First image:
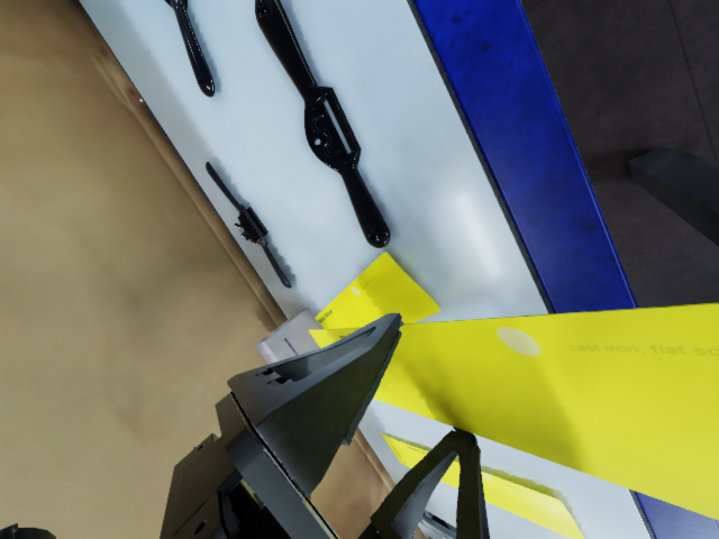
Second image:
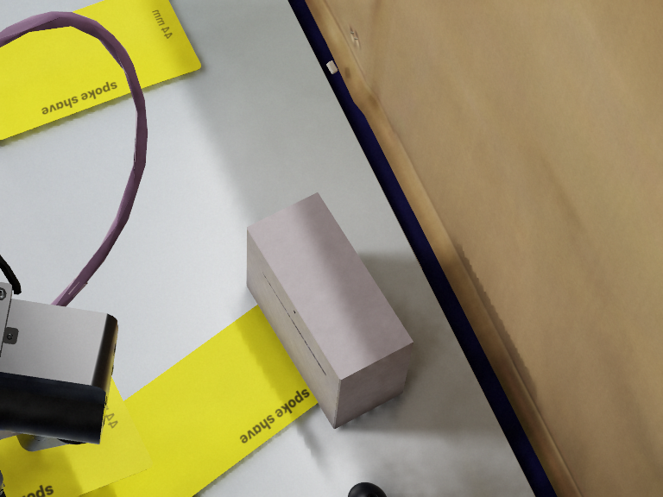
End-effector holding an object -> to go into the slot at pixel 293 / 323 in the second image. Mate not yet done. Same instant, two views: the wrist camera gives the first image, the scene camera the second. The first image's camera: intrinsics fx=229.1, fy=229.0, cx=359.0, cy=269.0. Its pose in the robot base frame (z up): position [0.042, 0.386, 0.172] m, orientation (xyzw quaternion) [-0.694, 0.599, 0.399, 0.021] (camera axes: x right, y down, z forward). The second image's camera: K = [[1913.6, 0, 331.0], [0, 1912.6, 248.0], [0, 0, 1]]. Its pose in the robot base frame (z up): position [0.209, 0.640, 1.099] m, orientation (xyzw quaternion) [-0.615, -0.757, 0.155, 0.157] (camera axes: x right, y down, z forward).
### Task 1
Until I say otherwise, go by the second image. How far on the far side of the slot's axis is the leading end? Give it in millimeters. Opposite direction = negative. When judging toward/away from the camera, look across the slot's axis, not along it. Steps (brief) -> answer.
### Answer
The second image: leading end at (127, 409), slot at (293, 323)
The first image: leading end at (329, 360), slot at (301, 359)
Let g be the gap along the axis, d the offset away from the second image's camera, and s the offset downward in the second image
s ≈ 0.6 mm
In the second image it looks 106.2 mm out along the axis: 0.98 g + 0.22 d = 106.2
In the first image it looks 26.6 mm out along the axis: 0.39 g + 0.89 d - 0.23 s = 26.6
Solving: g = 112.7 mm, d = -19.3 mm
So: -19.3
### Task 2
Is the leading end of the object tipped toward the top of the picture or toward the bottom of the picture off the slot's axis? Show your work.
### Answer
Leading end at (127, 409)
50 mm back along its center line: (45, 441)
If it were straight, that would be at (47, 450)
The difference has a component of 8.9 px toward the top of the picture
At about 1.79 px/mm, that's 8.9 / 1.79 = 5.0 mm
Its rear end leans asin(5.0 / 50) = 6° that way, so its leading end points toward the bottom of the picture
So: Down
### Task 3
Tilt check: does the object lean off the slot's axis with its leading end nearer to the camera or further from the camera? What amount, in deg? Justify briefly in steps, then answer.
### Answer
If it were straight, the object would be seen about 83° from end-on
It's seen about 78° from end-on
Its rear end leans 83 - 78 = 5° nearer to the camera, so its leading end points further from the camera
So: Further, 5°
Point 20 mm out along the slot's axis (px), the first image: (307, 358)
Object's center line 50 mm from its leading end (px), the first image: (356, 365)
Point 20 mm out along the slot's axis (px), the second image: (264, 338)
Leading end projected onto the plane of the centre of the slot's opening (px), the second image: (300, 321)
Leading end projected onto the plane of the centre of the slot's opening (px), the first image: (287, 365)
